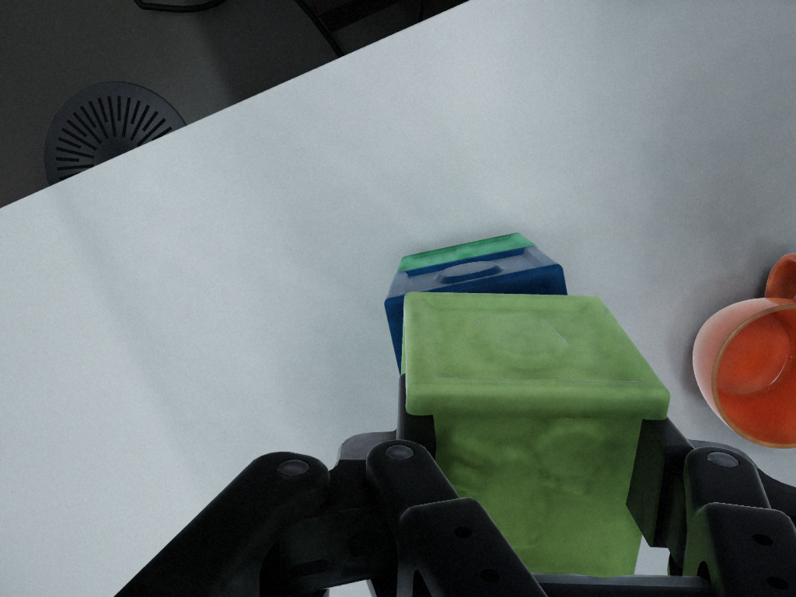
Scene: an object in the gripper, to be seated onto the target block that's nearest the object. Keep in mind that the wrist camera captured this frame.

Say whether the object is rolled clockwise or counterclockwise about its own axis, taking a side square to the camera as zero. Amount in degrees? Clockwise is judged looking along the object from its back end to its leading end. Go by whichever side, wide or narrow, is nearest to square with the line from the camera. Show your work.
Across its leading end, its midline runs from (400, 376) to (588, 380)
Square to the camera, that would run from (403, 402) to (587, 354)
So it's rolled about 18° clockwise
=> clockwise, 18°
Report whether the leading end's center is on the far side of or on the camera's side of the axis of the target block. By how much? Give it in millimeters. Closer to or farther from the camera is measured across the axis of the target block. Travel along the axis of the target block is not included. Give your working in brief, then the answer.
Leading end at (494, 378), target block at (488, 369)
Gap along the axis ≈ 8.6 mm
Pushed straight on, it lands at (491, 369)
Its miss has a component of 0.9 px away from the camera
Scale that way ≈ 3.2 px/mm
Offset = 0.9 / 3.2 = 0.3 mm
=> far side, 0.3 mm
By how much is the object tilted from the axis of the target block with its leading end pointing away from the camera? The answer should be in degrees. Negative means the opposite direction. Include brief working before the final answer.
Leading end at (494, 378)
50 mm back along its center line: (524, 488)
If it were straight, that would be at (513, 447)
The difference has a component of 44.9 px away from the camera
At about 4.28 px/mm, that's 44.9 / 4.28 = 10.5 mm
Its back end leans asin(10.5 / 50) = 12° that way, so its leading end points towards the camera
=> -12
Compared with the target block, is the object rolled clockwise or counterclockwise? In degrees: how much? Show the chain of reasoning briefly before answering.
Across its leading end, its midline runs from (400, 376) to (588, 380)
Matched to the target block, that would run from (402, 396) to (588, 360)
So it's rolled about 14° clockwise
=> clockwise, 14°
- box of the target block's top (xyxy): [382, 263, 593, 468]
